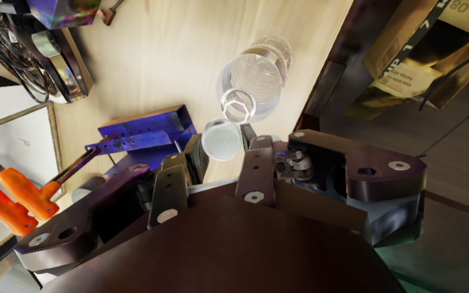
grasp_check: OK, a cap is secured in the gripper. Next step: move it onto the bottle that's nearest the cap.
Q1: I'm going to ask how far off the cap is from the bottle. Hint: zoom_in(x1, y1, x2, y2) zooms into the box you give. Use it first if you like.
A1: zoom_in(200, 80, 300, 180)
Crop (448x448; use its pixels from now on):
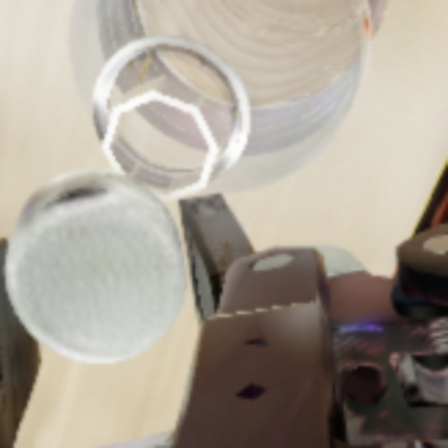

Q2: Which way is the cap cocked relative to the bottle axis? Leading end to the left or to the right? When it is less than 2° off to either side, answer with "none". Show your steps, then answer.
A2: Leading end at [96, 253]
10 mm back along its center line: [93, 274]
If it were straight, that would be at [74, 286]
The difference has a component of 18.4 px to the right
At about 6.75 px/mm, that's 18.4 / 6.75 = 2.7 mm
Its rear end leans asin(2.7 / 10) = 16° that way, so its leading end points to the left
Answer: Left

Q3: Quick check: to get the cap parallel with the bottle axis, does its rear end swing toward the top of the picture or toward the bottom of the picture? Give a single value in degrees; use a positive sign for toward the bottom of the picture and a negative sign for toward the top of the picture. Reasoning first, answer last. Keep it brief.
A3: Leading end at [96, 253]
10 mm back along its center line: [93, 274]
If it were straight, that would be at [74, 286]
The difference has a component of 12.7 px toward the top of the picture
At about 6.01 px/mm, that's 12.7 / 6.01 = 2.1 mm
Its rear end leans asin(2.1 / 10) = 12° that way, so its leading end points toward the bottom of the picture
Answer: 12

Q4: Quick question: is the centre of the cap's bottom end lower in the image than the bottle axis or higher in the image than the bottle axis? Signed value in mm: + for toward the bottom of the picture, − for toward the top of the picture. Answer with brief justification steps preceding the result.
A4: Leading end at [96, 253], bottle at [159, 147]
Gap along the axis ≈ 36.6 mm
Pushed straight on, it lands at [159, 157]
Its miss has a component of 9.4 px toward the bottom of the picture
Scale that way ≈ 5.15 px/mm
Offset = 9.4 / 5.15 = 1.8 mm
Answer: 1.8
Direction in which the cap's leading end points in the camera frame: [-0.02, -0.33, 0.94]
